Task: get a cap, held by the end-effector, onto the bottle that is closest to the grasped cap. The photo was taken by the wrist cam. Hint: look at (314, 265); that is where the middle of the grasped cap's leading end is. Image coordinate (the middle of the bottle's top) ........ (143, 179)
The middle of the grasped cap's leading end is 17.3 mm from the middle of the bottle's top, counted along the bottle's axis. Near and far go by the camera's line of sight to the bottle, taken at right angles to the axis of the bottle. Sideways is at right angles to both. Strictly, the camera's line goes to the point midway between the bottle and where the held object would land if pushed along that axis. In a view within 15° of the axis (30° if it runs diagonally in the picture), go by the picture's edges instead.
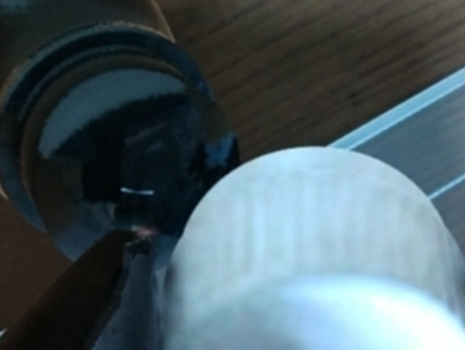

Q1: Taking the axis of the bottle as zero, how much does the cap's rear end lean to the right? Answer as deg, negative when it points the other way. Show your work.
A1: Leading end at (314, 265)
10 mm back along its center line: (317, 327)
If it were straight, that would be at (360, 311)
The difference has a component of 43.1 px to the left
At about 10.5 px/mm, that's 43.1 / 10.5 = 4.1 mm
Its rear end leans asin(4.1 / 10) = 24° that way, so its leading end points to the right
Answer: -24
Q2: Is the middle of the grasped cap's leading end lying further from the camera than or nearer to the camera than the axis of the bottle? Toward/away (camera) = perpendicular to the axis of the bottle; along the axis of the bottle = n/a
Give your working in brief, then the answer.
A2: Leading end at (314, 265), bottle at (143, 179)
Gap along the axis ≈ 17.3 mm
Pushed straight on, it lands at (251, 201)
Its miss has a component of 89.0 px further from the camera
Scale that way ≈ 7.24 px/mm
Offset = 89.0 / 7.24 = 12.3 mm
Answer: Further
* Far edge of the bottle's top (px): (203, 244)
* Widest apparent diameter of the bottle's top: 214 px
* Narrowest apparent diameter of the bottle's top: 182 px
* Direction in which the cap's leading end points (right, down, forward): [0.00, -0.34, 0.94]
